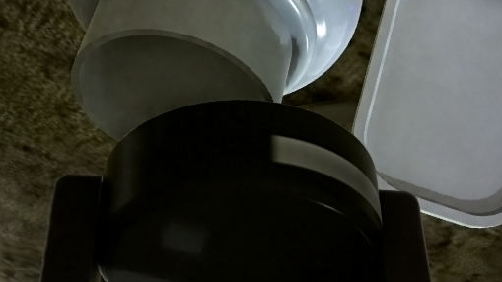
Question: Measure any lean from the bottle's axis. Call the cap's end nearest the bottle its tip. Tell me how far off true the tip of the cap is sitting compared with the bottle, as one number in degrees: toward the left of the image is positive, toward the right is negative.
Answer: 11°
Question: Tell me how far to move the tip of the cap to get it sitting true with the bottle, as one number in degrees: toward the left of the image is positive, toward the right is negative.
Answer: -11°
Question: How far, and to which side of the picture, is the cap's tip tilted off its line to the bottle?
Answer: 11° to the left
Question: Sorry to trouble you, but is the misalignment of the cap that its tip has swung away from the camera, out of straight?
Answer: Yes
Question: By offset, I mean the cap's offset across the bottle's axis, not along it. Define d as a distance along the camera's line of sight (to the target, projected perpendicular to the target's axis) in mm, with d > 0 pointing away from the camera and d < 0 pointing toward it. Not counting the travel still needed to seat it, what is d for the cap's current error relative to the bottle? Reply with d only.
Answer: 3.1
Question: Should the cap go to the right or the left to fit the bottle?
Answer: It should go to the left.
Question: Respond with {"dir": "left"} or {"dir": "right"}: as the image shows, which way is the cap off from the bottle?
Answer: {"dir": "right"}
